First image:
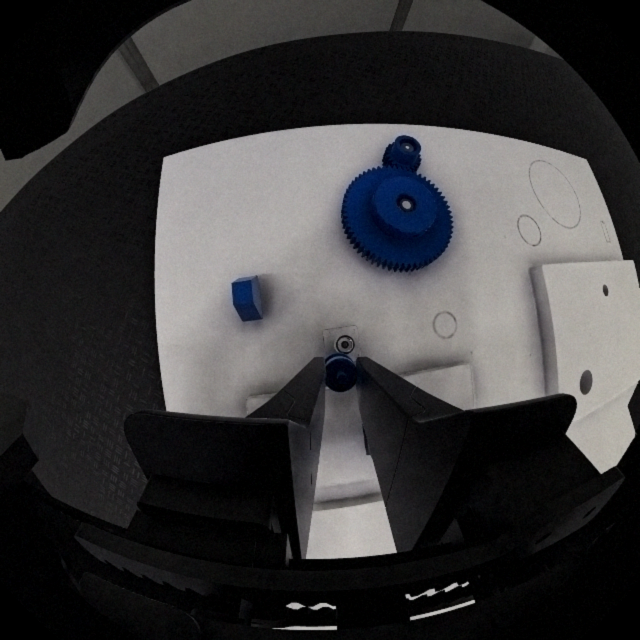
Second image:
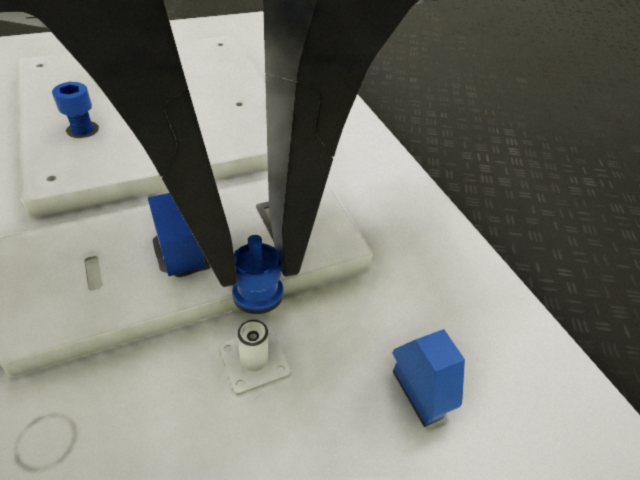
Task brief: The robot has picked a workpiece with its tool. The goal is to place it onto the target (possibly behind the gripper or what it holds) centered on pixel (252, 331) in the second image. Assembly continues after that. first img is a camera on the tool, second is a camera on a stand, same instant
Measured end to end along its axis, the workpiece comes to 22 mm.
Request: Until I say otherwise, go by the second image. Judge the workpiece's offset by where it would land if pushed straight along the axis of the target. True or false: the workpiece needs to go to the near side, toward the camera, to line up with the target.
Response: True
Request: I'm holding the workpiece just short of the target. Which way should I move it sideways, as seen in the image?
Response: Left.
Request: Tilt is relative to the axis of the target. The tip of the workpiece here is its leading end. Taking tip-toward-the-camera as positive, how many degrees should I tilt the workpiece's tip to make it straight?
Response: -6 degrees
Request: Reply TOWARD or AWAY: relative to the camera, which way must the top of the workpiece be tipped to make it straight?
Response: TOWARD
